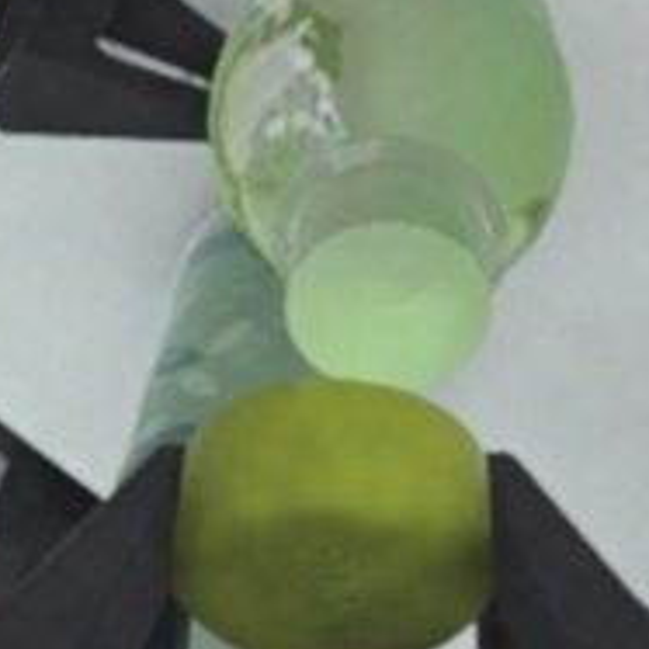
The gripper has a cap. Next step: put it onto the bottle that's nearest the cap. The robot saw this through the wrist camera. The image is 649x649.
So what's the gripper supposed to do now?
Swing the cap's tail end 7 deg nearer to the camera, pivoting on its leading end. Shift the cap 5.2 mm to the right and 1.5 mm further from the camera. Then guide it straight on.
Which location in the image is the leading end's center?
(335, 484)
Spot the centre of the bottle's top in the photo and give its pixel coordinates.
(389, 311)
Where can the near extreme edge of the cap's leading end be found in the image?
(337, 378)
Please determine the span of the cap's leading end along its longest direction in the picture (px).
306 px
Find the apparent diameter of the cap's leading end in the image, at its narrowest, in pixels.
190 px
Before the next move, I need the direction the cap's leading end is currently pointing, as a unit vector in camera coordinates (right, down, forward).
[0.03, -0.53, 0.85]
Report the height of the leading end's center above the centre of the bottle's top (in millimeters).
32.5 mm
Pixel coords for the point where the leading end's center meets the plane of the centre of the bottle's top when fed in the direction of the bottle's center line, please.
(347, 300)
